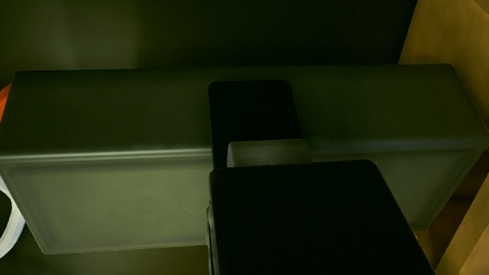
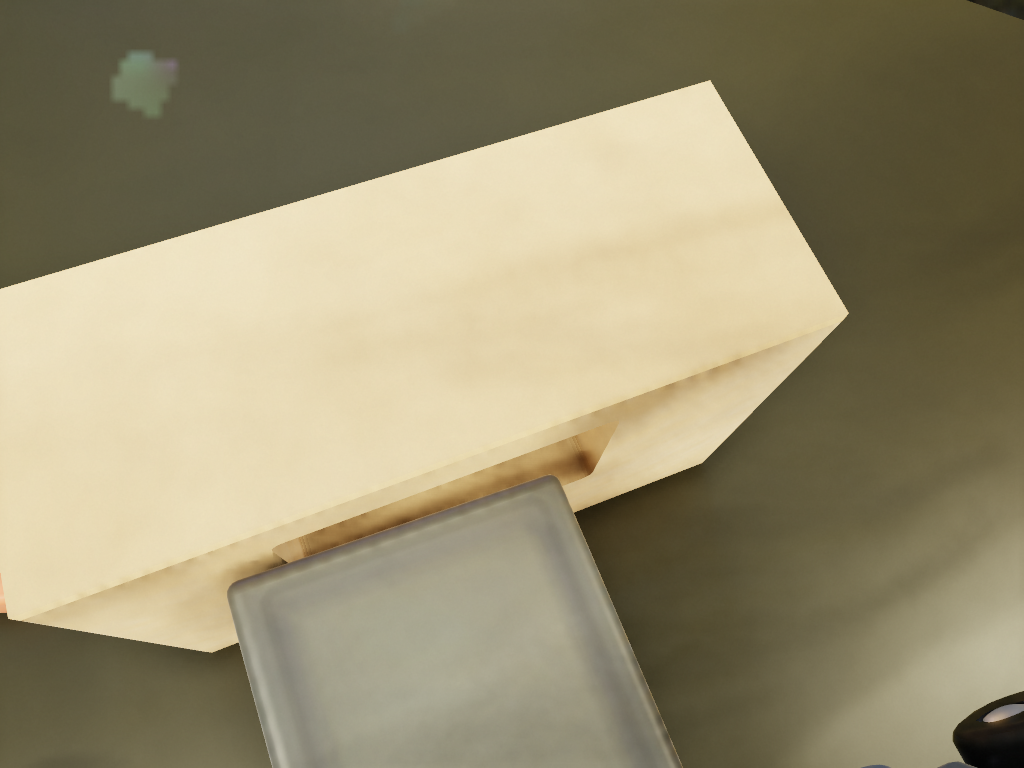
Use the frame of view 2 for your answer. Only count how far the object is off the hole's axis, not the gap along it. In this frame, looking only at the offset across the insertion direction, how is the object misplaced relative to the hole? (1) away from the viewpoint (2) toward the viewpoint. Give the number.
1
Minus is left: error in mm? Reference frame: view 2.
-11 mm
